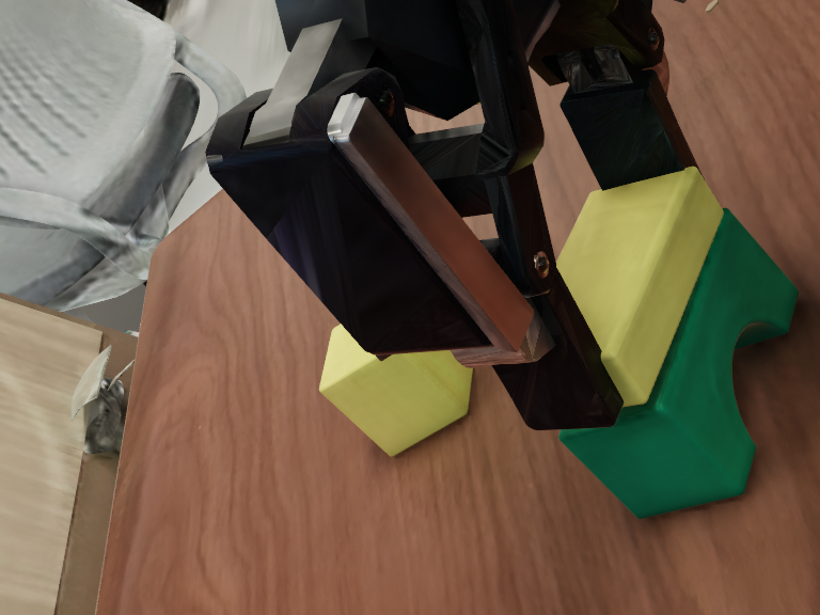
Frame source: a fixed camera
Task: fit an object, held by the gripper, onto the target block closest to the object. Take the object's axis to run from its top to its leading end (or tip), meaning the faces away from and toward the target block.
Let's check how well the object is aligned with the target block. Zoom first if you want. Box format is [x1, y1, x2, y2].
[390, 120, 820, 550]
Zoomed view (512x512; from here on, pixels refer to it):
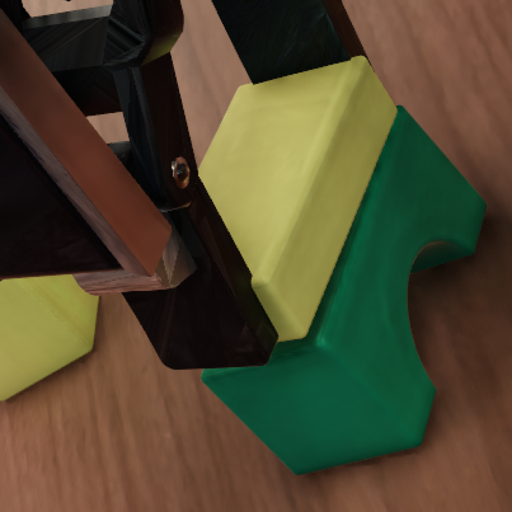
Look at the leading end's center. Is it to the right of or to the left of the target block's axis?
Left
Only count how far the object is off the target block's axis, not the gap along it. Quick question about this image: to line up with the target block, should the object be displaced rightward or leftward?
It should be displaced rightward.
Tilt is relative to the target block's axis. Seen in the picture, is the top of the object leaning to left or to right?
right
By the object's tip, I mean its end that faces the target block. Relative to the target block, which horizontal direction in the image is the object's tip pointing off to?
Left
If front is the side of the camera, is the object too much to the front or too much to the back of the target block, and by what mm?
Too much to the front, 2.1 mm.
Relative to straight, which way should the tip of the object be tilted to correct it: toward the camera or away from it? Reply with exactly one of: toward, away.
toward
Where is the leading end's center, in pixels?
[289, 232]
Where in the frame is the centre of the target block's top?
[301, 237]
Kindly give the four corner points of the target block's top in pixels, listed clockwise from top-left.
[282, 145], [403, 99], [324, 343], [195, 381]
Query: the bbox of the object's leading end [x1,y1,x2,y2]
[170, 110, 402, 362]
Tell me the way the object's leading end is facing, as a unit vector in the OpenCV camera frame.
[0.54, 0.71, 0.45]
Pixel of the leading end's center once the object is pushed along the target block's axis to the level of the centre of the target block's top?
[301, 245]
